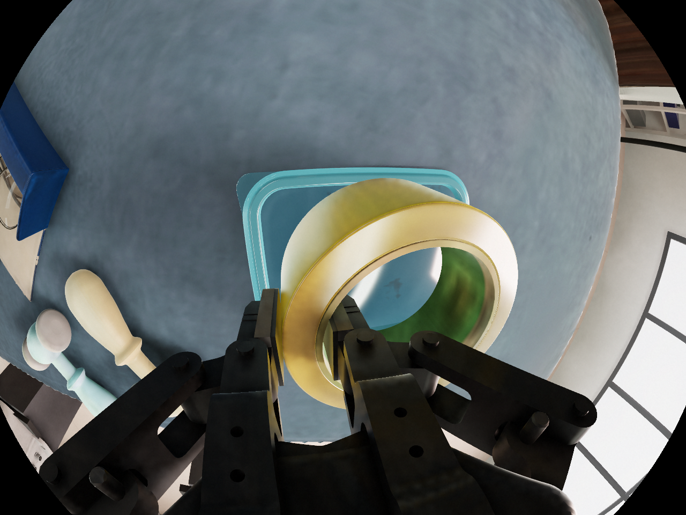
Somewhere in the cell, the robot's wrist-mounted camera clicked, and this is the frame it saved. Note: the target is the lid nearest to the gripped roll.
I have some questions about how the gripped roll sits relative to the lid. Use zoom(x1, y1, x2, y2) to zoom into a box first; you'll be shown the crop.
zoom(140, 60, 560, 480)
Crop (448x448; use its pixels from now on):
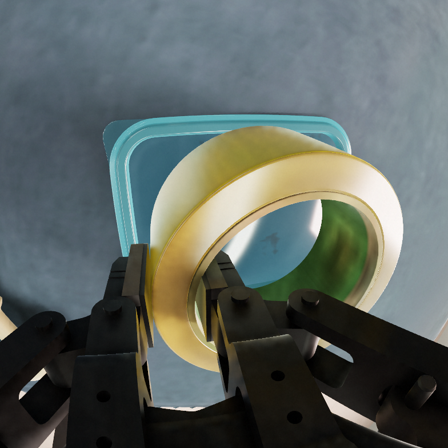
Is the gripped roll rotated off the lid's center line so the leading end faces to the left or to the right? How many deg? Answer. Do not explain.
right, 1°
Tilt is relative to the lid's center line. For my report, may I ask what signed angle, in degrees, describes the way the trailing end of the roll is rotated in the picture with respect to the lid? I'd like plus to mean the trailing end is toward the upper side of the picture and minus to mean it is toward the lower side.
-7°
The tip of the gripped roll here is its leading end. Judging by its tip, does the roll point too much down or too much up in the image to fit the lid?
up
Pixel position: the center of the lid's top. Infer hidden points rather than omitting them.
[248, 220]
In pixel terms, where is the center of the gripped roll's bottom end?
[256, 232]
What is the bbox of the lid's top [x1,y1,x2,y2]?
[110, 123, 352, 314]
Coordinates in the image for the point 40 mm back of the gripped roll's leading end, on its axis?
[289, 281]
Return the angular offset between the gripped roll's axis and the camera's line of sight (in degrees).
36°
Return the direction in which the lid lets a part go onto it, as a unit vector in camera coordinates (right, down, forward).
[-0.22, -0.32, 0.92]
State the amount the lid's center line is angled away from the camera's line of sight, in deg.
28°
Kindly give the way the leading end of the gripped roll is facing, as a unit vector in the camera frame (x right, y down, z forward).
[-0.20, -0.43, 0.88]
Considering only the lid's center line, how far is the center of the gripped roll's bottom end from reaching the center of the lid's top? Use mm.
17 mm
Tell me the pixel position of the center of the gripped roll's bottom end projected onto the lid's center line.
[259, 232]
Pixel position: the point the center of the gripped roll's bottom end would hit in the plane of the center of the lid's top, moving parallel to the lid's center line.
[246, 220]
